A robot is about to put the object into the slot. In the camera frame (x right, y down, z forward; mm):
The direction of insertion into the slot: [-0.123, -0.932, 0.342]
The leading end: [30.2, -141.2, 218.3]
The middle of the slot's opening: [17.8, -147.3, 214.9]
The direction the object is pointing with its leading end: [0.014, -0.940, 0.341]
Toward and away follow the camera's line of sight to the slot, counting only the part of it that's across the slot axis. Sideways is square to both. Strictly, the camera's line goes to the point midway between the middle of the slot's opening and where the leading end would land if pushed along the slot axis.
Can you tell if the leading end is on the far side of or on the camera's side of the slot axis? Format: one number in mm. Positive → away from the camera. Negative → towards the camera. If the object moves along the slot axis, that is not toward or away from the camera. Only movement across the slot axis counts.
8.6

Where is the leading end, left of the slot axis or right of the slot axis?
right

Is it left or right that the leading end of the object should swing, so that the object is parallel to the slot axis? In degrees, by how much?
left, 8°
